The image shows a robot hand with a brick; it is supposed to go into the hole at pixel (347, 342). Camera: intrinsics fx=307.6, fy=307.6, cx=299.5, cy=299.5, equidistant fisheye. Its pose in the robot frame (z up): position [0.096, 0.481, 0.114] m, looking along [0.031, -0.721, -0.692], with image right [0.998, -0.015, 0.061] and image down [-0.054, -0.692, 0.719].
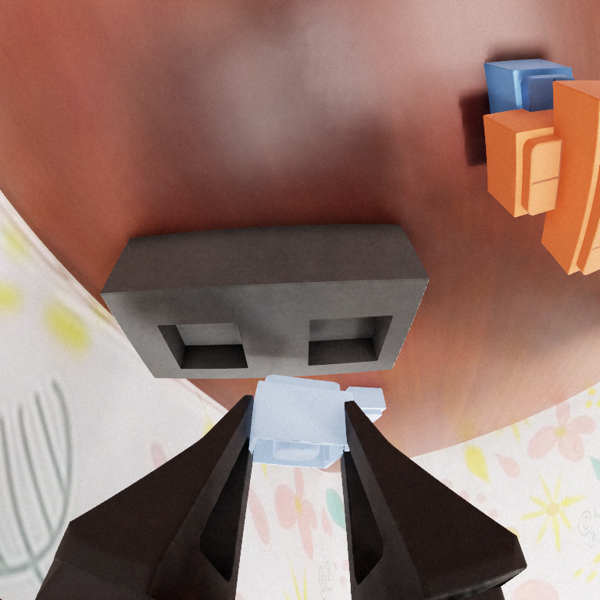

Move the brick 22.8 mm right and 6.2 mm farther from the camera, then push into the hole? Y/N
No. Tilt the brick's rear end 4° right, pivoting on its leading end. Roll it 13° counterclockwise, as seen from its rear end. Then make that move, and push it straight in.
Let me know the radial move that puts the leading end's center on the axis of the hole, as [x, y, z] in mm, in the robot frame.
[23.4, -3.6, 0.0]
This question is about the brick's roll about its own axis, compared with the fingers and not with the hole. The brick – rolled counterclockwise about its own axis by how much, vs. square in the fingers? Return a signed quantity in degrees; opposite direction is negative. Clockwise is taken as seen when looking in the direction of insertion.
-13
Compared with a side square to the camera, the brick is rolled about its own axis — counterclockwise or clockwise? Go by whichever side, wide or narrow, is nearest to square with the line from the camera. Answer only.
clockwise
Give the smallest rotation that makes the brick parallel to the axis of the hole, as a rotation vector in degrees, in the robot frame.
[1, 4, 0]
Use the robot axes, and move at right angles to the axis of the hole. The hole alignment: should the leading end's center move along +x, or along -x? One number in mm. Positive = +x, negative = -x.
23.4
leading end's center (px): [297, 394]
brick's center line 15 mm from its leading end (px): [296, 431]
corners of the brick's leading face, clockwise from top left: [267, 372], [342, 381], [321, 412], [258, 404]
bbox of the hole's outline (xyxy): [307, 315, 393, 365]
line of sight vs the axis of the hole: 55°
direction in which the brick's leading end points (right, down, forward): [0.02, -0.71, 0.71]
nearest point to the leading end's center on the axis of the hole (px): [357, 394]
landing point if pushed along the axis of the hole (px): [293, 341]
